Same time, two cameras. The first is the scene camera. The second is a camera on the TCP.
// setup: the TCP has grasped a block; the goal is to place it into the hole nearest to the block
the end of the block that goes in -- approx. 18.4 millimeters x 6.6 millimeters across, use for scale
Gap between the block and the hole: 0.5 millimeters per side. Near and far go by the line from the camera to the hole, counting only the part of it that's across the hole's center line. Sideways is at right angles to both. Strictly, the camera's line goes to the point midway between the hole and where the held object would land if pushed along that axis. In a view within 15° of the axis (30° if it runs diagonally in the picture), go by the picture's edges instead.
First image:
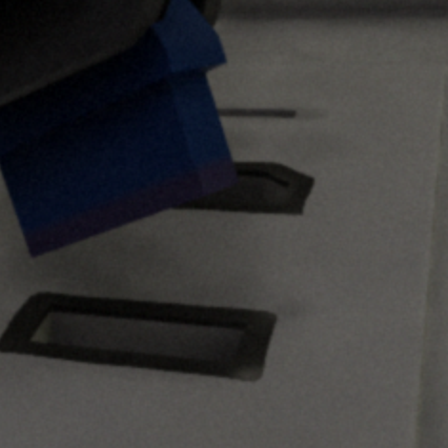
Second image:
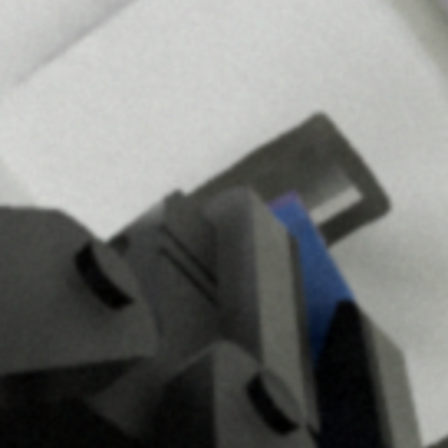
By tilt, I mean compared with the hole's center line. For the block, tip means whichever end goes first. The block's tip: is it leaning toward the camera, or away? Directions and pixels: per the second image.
away
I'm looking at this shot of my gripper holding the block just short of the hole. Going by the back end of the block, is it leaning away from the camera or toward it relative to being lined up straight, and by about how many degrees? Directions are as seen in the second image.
Toward the camera, 20°
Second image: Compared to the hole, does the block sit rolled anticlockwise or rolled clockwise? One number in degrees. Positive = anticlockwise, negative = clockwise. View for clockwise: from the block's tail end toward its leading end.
-13
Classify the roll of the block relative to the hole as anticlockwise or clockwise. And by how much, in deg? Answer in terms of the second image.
Clockwise, 13 degrees
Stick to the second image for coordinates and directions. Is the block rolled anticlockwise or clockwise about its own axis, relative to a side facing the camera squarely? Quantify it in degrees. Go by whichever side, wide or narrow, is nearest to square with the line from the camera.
Anticlockwise, 24 degrees
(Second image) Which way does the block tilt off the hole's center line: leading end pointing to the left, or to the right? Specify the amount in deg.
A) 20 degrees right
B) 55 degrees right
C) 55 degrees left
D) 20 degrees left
D
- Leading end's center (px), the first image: [131, 222]
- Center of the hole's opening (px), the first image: [134, 331]
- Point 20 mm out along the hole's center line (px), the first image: [130, 119]
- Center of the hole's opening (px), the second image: [273, 210]
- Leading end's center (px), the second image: [226, 258]
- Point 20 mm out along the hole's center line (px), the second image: [183, 301]
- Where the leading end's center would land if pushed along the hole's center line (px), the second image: [274, 210]
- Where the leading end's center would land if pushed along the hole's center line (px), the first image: [133, 331]
